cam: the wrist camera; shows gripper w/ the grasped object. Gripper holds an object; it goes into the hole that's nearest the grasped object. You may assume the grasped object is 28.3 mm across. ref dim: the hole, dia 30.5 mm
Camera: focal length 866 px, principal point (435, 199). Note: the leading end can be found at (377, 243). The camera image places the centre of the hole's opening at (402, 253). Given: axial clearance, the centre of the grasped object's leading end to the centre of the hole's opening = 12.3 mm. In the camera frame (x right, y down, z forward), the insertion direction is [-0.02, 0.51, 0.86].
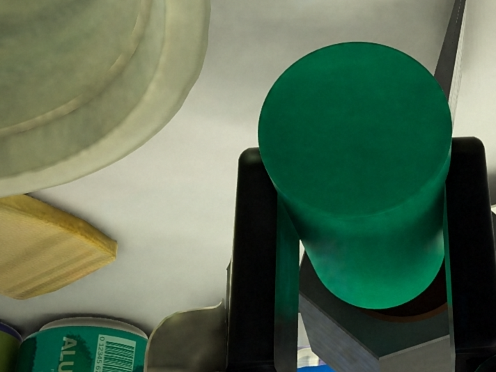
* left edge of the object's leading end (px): (310, 247)
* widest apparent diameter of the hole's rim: 136 px
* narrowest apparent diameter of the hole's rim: 121 px
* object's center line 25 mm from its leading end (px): (370, 204)
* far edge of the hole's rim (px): (399, 195)
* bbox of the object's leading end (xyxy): [310, 180, 445, 309]
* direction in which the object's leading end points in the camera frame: [-0.01, 0.33, 0.94]
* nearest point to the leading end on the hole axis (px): (402, 227)
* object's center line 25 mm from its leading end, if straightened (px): (372, 180)
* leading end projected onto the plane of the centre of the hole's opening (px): (380, 268)
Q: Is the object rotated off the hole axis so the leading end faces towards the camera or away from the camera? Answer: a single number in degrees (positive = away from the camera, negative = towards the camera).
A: 11
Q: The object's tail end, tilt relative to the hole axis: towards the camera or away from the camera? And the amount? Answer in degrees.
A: 11° towards
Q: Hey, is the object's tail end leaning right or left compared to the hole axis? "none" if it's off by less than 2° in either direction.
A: none
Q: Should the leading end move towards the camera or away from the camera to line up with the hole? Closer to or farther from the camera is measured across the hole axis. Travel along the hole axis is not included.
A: away
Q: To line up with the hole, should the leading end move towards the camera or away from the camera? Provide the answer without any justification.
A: away
